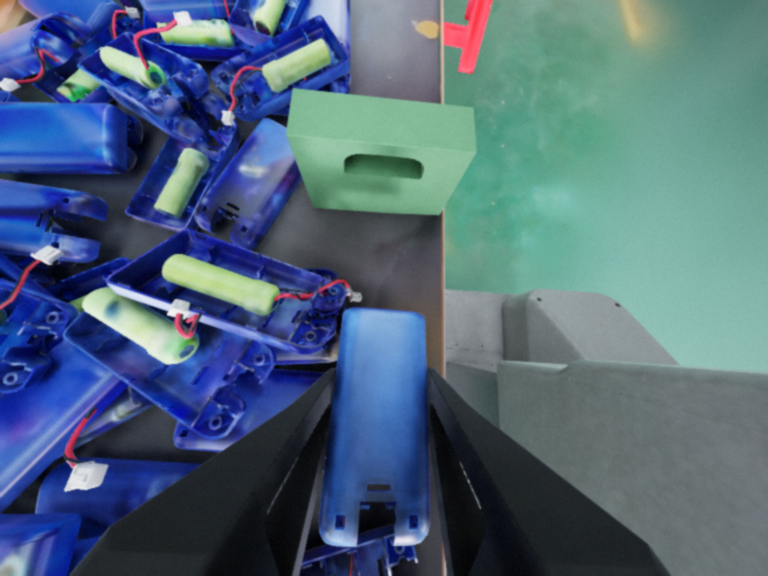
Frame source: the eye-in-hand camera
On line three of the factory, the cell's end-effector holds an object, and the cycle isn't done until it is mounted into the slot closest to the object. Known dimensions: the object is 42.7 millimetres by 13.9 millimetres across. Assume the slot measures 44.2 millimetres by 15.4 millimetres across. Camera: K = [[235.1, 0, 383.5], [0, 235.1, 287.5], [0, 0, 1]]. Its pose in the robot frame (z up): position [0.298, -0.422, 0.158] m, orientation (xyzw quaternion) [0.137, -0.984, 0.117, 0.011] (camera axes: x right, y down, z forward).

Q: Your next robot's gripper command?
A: Swing the object's tail end 10° away from the camera, pivoting on its leading end. Move the object 3 mm left and 11 mm toward the camera. Then guide it straight in.

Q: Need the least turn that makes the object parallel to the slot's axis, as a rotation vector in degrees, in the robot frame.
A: [-10, -2, 1]

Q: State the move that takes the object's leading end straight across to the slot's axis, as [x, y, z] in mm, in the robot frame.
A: [3.1, 0.8, 11.2]

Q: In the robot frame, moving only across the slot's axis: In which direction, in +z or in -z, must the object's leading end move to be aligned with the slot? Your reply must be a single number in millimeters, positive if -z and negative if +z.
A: -11

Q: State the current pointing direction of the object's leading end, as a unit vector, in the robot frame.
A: [0.21, -0.96, -0.18]
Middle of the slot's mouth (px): [384, 166]
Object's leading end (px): [384, 311]
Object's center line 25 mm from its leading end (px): [382, 362]
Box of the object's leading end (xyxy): [344, 305, 423, 317]
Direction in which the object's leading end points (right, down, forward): [0.04, -0.91, 0.40]
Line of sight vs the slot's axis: 49°
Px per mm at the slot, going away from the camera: 1.3
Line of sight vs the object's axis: 72°
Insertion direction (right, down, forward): [0.03, -0.97, 0.23]
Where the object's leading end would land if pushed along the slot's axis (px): [388, 180]
